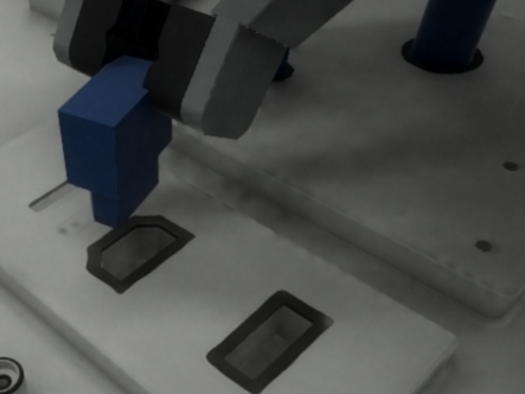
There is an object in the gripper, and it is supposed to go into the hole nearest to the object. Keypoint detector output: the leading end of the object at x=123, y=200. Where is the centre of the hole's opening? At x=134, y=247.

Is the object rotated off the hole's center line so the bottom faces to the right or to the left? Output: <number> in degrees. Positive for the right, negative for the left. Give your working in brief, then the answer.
Bottom at x=123, y=200
20 mm back along its center line: x=118, y=119
If it were straight, that would be at x=119, y=119
The difference has a component of 1.6 px to the left
At about 5.25 px/mm, that's 1.6 / 5.25 = 0.3 mm
Its back end leans asin(0.3 / 20) = 1° that way, so its bottom points to the right
So: 1
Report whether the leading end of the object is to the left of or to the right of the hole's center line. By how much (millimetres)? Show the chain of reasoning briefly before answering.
Bottom at x=123, y=200, hole at x=134, y=247
Gap along the axis ≈ 11.1 mm
Pushed straight in, it lands at x=125, y=237
Its miss has a component of 9.2 px to the left
Scale that way ≈ 4.41 px/mm
Offset = 9.2 / 4.41 = 2.1 mm
So: 2.1 mm left
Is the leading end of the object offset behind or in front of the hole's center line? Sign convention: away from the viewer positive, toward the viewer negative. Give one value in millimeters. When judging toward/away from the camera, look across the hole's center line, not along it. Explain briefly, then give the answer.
Bottom at x=123, y=200, hole at x=134, y=247
Gap along the axis ≈ 11.1 mm
Pushed straight in, it lands at x=125, y=237
Its miss has a component of 10.9 px away from the viewer
Scale that way ≈ 3.1 px/mm
Offset = 10.9 / 3.1 = 3.5 mm
So: 3.5
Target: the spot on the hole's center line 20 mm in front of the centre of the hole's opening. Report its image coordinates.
x=132, y=177
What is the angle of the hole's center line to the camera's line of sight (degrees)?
45
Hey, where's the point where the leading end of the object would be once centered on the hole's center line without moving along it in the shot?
x=133, y=210
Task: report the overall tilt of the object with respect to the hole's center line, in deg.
1
